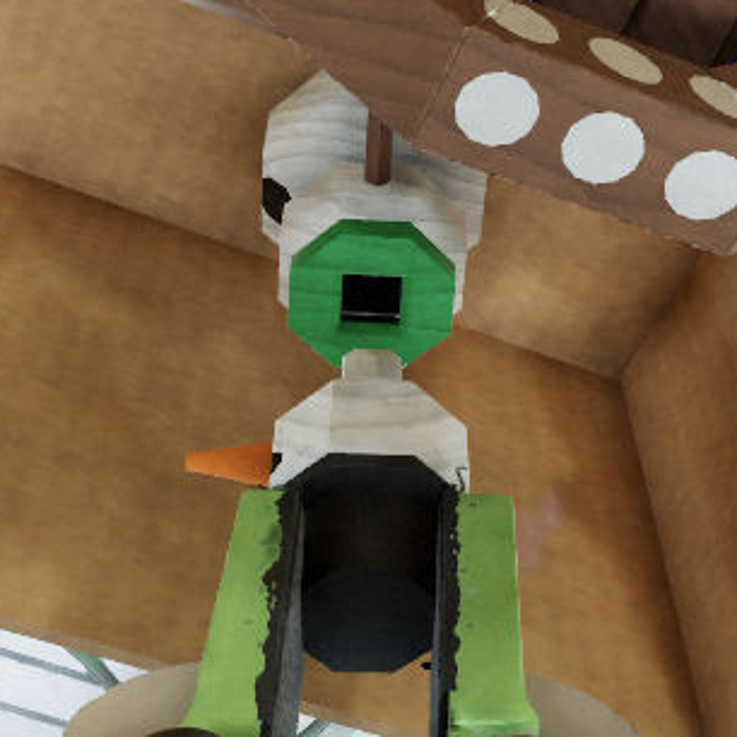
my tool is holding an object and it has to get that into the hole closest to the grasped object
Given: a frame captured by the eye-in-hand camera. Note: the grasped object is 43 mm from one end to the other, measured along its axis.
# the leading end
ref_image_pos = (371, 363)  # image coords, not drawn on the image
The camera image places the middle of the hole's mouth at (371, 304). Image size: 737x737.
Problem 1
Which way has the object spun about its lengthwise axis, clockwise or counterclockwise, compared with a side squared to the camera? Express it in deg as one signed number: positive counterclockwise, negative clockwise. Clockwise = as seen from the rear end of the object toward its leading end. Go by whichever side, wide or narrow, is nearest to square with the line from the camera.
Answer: -1
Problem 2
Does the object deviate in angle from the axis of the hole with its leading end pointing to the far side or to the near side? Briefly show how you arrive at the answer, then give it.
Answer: Leading end at (371, 363)
30 mm back along its center line: (367, 532)
If it were straight, that would be at (368, 527)
The difference has a component of 5.0 px to the far side
At about 6.13 px/mm, that's 5.0 / 6.13 = 0.8 mm
Its rear end leans asin(0.8 / 30) = 2° that way, so its leading end points to the near side
Answer: near side
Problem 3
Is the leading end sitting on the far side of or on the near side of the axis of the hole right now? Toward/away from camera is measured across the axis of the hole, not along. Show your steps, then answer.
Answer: Leading end at (371, 363), hole at (371, 304)
Gap along the axis ≈ 16.8 mm
Pushed straight in, it lands at (373, 291)
Its miss has a component of 13.4 px to the near side
Scale that way ≈ 5.39 px/mm
Offset = 13.4 / 5.39 = 2.5 mm
Answer: near side
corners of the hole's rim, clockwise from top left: (338, 275), (407, 278), (403, 333), (335, 330)
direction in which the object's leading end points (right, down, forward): [-0.01, -0.49, 0.87]
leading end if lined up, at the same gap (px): (369, 377)
